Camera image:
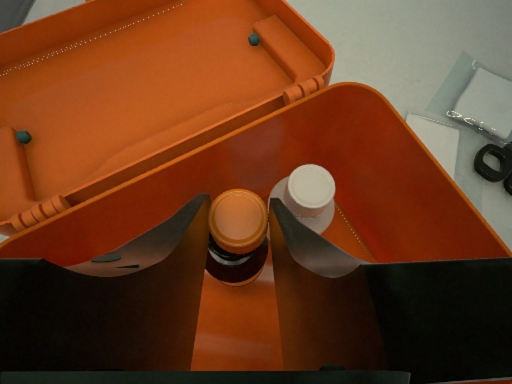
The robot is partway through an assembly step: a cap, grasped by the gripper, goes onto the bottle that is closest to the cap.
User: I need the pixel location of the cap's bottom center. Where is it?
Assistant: (239, 224)
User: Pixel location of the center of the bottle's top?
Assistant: (230, 235)
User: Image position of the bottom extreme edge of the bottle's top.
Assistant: (229, 258)
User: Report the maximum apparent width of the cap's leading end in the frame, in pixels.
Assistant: 57 px
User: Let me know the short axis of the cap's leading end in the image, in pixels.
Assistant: 56 px
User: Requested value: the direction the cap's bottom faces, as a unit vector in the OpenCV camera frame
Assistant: [-0.01, 0.32, 0.95]
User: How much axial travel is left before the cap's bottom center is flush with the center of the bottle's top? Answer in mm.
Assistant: Unclear from nearly end-on: roughly 6 to 24 mm. A look from the side would help.
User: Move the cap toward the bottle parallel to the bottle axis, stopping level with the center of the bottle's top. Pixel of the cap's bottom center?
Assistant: (240, 230)
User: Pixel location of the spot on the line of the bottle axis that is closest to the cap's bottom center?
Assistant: (228, 230)
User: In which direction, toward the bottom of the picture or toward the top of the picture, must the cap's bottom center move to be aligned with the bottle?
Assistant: Down
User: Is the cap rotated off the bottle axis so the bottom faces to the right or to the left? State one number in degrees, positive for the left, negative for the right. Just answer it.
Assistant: 0
